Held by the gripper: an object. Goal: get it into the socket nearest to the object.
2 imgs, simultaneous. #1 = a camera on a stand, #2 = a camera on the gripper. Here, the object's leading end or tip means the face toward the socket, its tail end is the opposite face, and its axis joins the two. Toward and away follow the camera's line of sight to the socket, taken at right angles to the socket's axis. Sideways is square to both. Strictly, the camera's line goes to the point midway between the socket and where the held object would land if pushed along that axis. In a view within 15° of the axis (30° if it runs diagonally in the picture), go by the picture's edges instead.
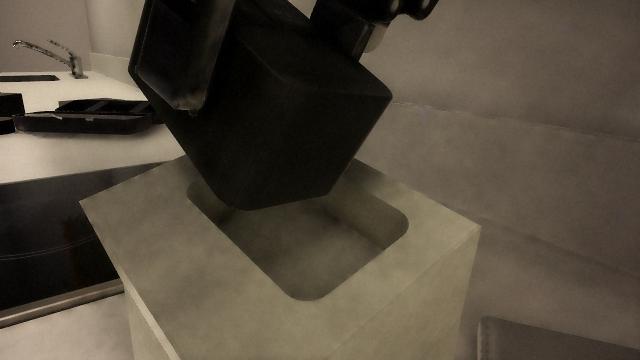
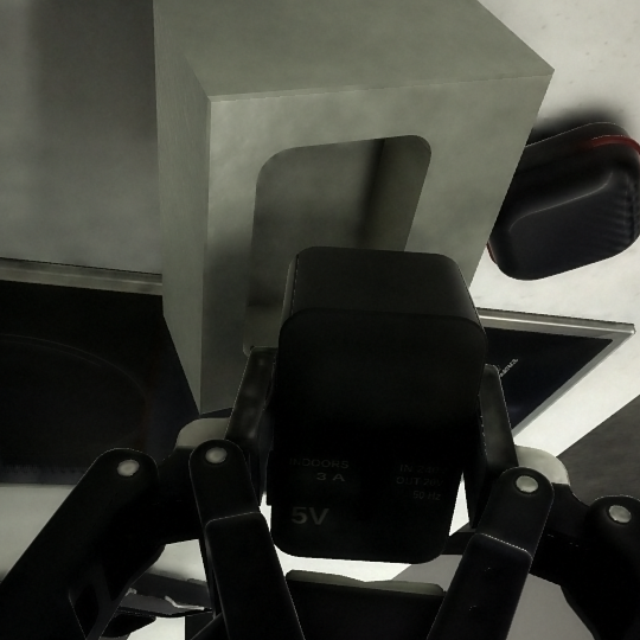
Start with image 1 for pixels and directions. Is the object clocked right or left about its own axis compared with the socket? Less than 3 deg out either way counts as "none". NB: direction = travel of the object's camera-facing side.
none
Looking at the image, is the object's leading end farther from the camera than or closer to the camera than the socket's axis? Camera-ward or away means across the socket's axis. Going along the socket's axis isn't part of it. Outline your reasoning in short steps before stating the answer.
Image 1: leading end at [230, 129], socket at [289, 204]
Image 2: leading end at [364, 369], socket at [329, 260]
Let g be the gap along the axis, d the offset away from image 1's camera, and s the offset to the right in image 1
s ≈ -15.4 mm
In image 1 it looks 29.1 mm out along the axis: 0.77 g + 0.64 d + 0.04 s = 29.1
In image 2 it looks -7.7 mm across the axis (right is positive): -0.86 d - 0.5 s = -7.7
Solving: g = 23.7 mm, d = 17.9 mm
Answer: farther
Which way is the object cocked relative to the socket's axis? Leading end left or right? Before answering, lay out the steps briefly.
Leading end at [230, 129]
30 mm back along its center line: [263, 52]
If it were straight, that would be at [211, 43]
The difference has a component of 50.0 px right
At about 3.27 px/mm, that's 50.0 / 3.27 = 15.3 mm
Its tail end leans asin(15.3 / 30) = 31° that way, so its leading end points left
Answer: left
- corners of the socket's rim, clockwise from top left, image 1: [178, 188], [280, 139], [420, 222], [304, 312]
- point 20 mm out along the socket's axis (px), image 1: [282, 157]
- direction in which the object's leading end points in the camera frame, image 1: [-0.46, 0.73, 0.50]
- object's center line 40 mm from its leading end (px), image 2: [370, 450]
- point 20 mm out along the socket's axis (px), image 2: [357, 307]
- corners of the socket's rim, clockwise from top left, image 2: [259, 150], [438, 132], [379, 336], [240, 365]
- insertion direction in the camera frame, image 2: [-0.37, -0.74, 0.57]
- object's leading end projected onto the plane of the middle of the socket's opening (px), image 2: [333, 314]
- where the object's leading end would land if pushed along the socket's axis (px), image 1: [242, 183]
